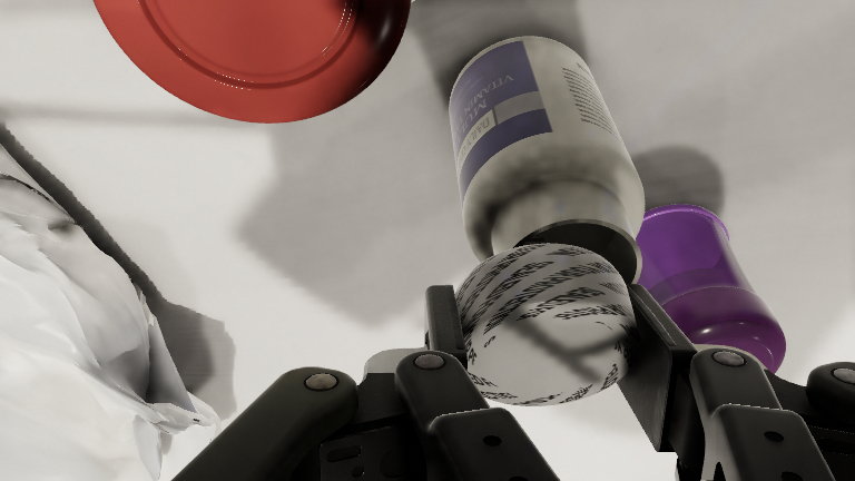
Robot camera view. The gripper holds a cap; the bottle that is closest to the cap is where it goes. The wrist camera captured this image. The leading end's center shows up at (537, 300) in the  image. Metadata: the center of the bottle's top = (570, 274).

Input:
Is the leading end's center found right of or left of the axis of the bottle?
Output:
Left
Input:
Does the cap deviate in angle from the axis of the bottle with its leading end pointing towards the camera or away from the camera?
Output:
Towards
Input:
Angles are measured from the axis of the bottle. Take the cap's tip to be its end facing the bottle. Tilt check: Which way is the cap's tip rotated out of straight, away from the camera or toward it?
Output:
The tip is rotated 5° toward the camera.
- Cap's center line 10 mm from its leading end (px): (542, 335)
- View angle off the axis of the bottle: 45 deg
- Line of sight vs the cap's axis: 52 deg
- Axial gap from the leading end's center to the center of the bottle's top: 6.5 mm
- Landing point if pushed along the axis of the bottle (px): (532, 280)
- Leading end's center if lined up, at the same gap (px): (575, 293)
